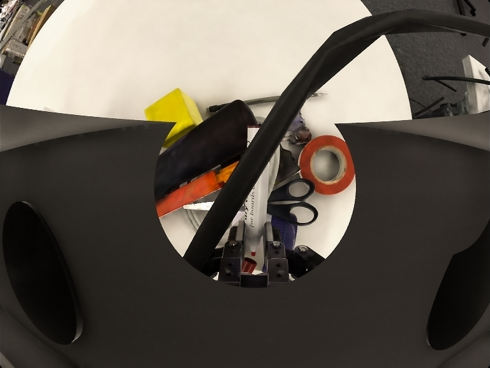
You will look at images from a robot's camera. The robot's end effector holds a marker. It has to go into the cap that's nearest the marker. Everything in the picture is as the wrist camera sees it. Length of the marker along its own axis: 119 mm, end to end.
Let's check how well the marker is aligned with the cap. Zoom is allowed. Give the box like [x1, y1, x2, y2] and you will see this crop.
[200, 200, 300, 300]
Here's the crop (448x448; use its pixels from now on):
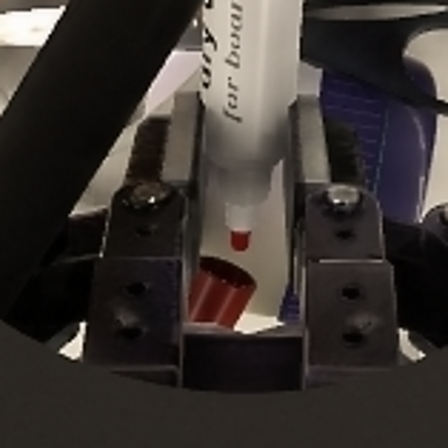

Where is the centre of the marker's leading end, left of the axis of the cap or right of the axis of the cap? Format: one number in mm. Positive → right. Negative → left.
+0.3

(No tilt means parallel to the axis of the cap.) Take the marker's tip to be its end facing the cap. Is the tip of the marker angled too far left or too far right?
Too far right

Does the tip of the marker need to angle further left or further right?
Further left

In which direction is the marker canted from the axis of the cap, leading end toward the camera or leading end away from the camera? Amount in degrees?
18° away

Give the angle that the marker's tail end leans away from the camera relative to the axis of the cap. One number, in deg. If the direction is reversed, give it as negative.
-18
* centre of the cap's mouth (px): (227, 271)
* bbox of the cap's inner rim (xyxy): [200, 257, 253, 286]
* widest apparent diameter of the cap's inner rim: 57 px
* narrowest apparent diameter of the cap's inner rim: 18 px
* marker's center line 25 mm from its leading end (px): (245, 146)
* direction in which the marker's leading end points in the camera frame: [-0.03, 0.97, 0.23]
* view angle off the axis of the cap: 72°
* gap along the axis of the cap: 6.5 mm
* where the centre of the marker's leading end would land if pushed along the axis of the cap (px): (227, 274)
